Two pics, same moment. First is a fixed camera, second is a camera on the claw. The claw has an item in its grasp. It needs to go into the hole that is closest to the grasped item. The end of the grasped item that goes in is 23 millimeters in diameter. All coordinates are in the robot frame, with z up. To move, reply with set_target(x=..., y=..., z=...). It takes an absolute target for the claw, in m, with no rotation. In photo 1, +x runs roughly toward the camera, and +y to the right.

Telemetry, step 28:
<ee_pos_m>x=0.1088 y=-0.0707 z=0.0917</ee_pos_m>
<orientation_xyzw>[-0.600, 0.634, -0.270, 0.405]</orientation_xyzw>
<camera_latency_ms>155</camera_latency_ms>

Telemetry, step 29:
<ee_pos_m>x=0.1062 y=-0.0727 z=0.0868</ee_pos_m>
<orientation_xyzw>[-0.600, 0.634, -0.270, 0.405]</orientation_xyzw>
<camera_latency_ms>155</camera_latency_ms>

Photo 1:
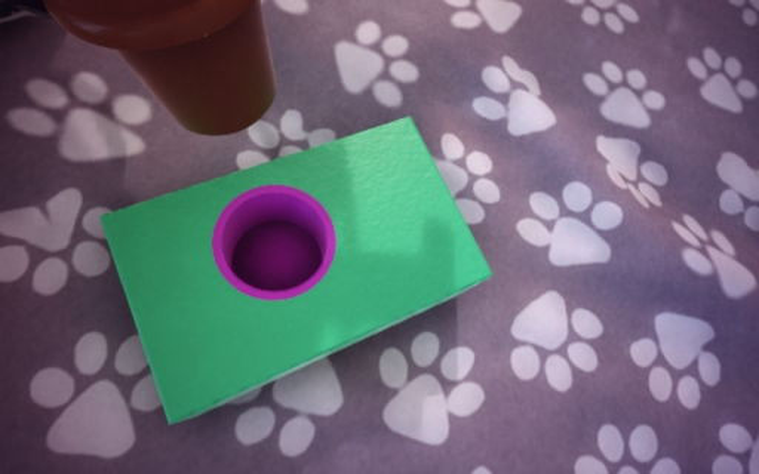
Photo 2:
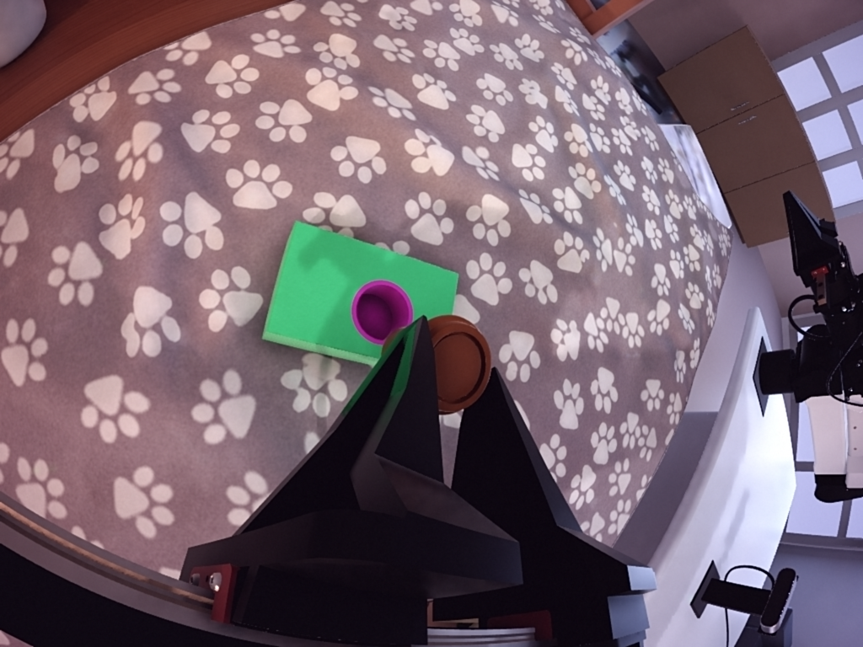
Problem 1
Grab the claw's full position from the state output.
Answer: x=0.1062 y=-0.0727 z=0.0868
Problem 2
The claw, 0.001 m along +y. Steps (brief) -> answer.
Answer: Now at x=0.1062 y=-0.0727 z=0.0868
Move by x=0.0000 y=0.0010 z=0.0000
x: 0.1062 + 0.0000 = 0.1062
y: -0.0727 + 0.0010 = -0.0717
z: 0.0868 + 0.0000 = 0.0868
Answer: set_target(x=0.1062, y=-0.0717, z=0.0868)
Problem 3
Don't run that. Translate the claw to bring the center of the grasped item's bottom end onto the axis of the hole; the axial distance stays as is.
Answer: set_target(x=0.1253, y=-0.0651, z=0.0868)
